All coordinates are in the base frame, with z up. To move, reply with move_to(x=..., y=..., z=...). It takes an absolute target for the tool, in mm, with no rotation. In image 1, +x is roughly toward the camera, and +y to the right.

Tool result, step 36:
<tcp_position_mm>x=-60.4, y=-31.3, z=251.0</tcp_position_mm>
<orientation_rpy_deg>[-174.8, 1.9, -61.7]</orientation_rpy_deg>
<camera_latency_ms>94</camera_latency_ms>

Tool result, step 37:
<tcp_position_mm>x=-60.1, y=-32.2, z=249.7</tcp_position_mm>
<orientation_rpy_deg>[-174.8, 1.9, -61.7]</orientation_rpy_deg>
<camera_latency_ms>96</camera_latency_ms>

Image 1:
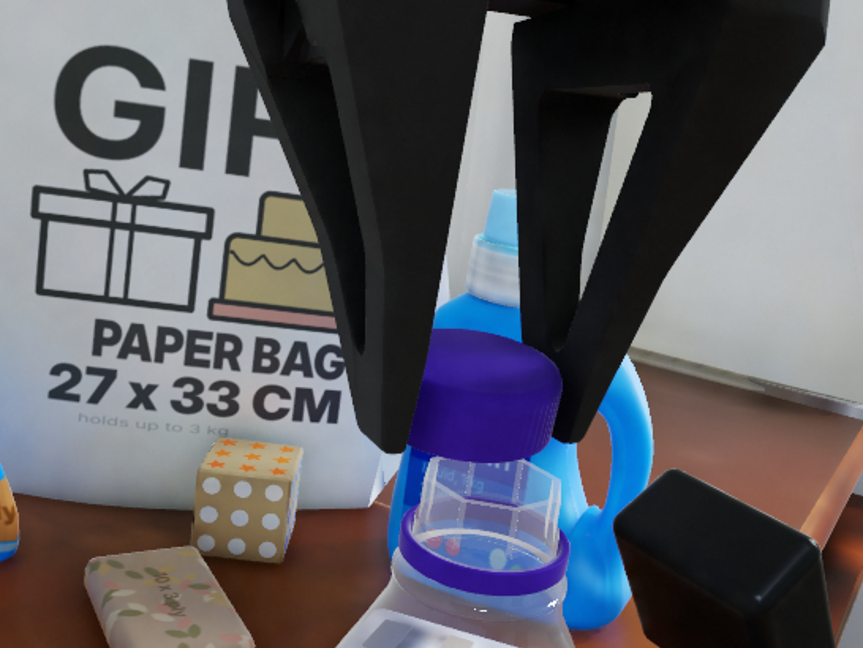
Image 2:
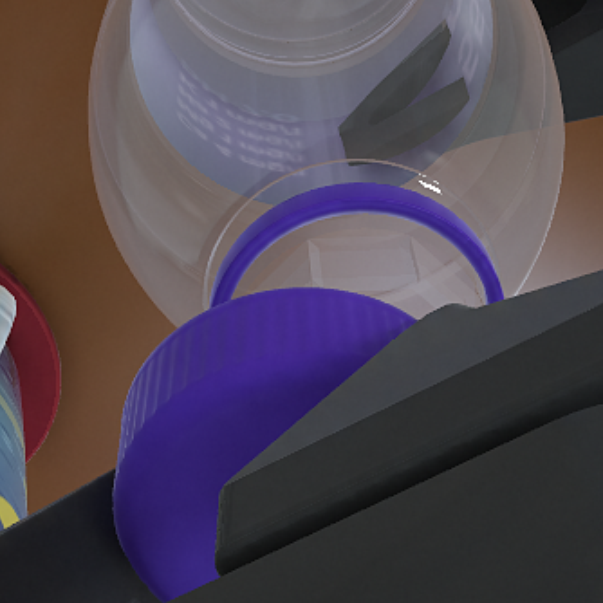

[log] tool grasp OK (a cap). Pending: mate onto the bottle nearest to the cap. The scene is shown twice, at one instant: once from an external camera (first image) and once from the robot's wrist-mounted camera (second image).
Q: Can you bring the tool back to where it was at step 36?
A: move_to(x=-60.4, y=-31.3, z=251.0)
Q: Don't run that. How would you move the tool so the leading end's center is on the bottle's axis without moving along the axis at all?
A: move_to(x=-58.8, y=-25.8, z=249.7)
